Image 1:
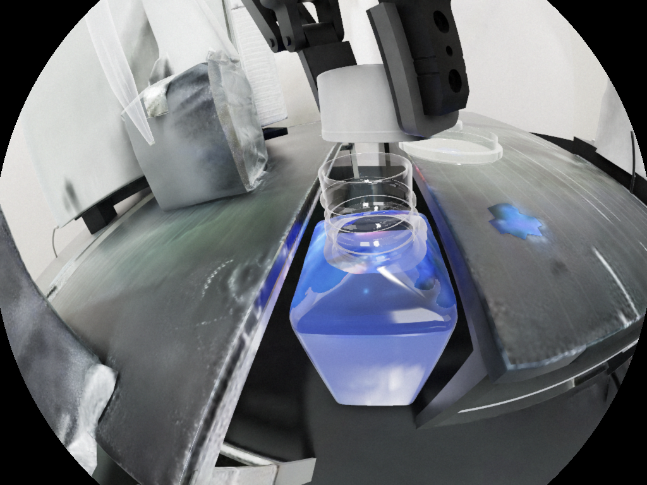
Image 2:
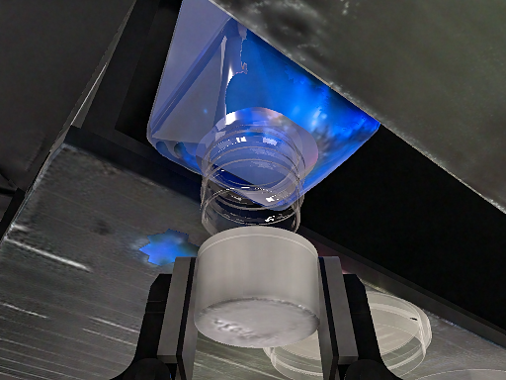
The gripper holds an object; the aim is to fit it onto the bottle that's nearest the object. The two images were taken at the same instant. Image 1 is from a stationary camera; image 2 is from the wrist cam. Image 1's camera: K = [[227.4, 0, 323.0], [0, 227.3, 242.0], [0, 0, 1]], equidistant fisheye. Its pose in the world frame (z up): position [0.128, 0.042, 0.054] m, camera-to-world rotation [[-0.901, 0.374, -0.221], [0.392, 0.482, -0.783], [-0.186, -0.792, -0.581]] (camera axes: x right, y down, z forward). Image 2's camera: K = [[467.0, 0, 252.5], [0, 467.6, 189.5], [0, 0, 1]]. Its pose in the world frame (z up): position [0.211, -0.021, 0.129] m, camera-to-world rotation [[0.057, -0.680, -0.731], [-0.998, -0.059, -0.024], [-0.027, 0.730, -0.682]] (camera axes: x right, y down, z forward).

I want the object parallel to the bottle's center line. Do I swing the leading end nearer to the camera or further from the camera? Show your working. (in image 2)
If it were straight, the object would be seen about 55° from end-on
It's seen about 60° from end-on
Its tail end leans 60 - 55 = 5° further from the camera, so its leading end points nearer to the camera
Final answer: Further

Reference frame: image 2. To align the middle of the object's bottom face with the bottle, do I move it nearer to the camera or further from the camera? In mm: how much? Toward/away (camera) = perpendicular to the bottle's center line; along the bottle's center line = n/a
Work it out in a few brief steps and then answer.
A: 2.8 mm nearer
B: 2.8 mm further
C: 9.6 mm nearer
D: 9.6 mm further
Image 2: leading end at (257, 259), bottle at (249, 221)
Image 1: leading end at (378, 134), bottle at (364, 163)
Let g be the gap along the axis, d the offset away from image 2's camera, and s the offset to the right in image 2
s ≈ 3.1 mm
In image 2 it looks 12.9 mm out along the axis: 0.77 g + 0.63 d - 0.01 s = 12.9
In image 1 it looks 6.4 mm across the axis (right is positive): 0.84 d - 0.55 s = 6.4
Solving: g = 8.9 mm, d = 9.6 mm
Final answer: C
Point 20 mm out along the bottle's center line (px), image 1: (356, 107)
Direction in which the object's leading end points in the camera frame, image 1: [0.12, 0.82, 0.55]
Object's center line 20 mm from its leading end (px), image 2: (256, 315)
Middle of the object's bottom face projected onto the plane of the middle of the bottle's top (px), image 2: (258, 238)
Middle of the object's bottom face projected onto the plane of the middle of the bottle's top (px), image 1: (380, 156)

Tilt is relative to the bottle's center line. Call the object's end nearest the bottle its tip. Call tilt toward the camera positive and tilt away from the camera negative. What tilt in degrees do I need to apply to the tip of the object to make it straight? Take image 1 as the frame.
-3°

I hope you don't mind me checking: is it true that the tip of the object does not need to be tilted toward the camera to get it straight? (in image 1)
Yes

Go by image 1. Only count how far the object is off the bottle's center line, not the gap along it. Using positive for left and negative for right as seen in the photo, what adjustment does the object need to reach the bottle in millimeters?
+6.1 mm
